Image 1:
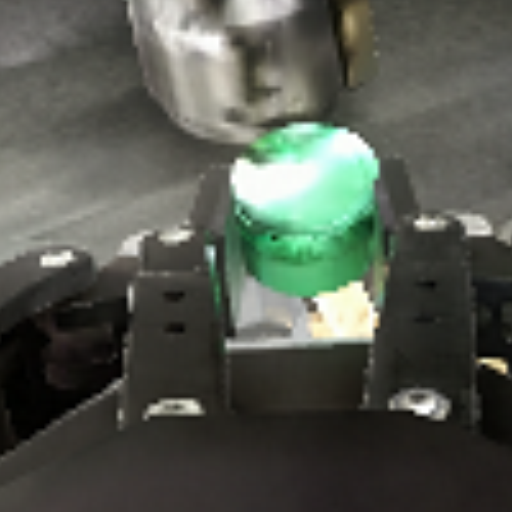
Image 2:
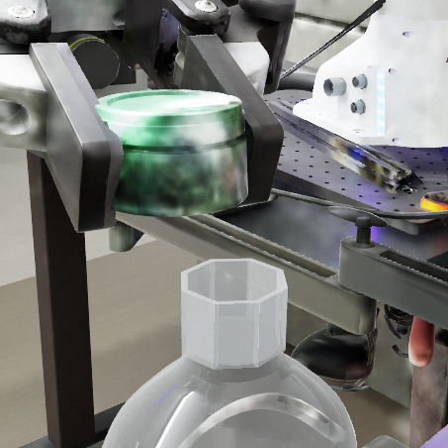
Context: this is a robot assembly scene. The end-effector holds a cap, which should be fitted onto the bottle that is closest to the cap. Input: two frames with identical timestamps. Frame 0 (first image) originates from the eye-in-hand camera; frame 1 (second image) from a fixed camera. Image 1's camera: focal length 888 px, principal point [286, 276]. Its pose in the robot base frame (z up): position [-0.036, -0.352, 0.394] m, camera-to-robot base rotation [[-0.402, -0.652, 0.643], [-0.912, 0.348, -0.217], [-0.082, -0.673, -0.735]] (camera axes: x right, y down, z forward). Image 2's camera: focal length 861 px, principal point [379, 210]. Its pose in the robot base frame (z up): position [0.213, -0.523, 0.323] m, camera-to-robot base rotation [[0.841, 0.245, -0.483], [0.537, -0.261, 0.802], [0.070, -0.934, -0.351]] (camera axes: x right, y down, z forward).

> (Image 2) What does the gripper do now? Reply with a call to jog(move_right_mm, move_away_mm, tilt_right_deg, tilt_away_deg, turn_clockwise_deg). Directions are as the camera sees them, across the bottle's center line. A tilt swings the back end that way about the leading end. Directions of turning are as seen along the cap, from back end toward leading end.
jog(12.7, 6.2, 2, -4, 0)
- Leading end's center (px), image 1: [309, 240]
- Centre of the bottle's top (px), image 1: [254, 315]
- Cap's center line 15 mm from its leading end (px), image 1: [304, 192]
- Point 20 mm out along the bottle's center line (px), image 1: [244, 256]
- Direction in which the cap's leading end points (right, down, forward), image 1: [0.08, 0.62, 0.78]
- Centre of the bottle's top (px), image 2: [233, 279]
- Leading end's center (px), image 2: [174, 195]
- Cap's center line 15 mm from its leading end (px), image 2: [171, 124]
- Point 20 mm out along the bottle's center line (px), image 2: [234, 197]
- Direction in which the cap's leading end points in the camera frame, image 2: [-0.03, 0.96, 0.29]
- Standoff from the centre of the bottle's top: 22.7 mm
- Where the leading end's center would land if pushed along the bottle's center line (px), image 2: [175, 293]
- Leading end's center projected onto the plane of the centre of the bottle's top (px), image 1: [315, 309]

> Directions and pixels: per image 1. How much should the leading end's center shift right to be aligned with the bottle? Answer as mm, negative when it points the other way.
-14.2
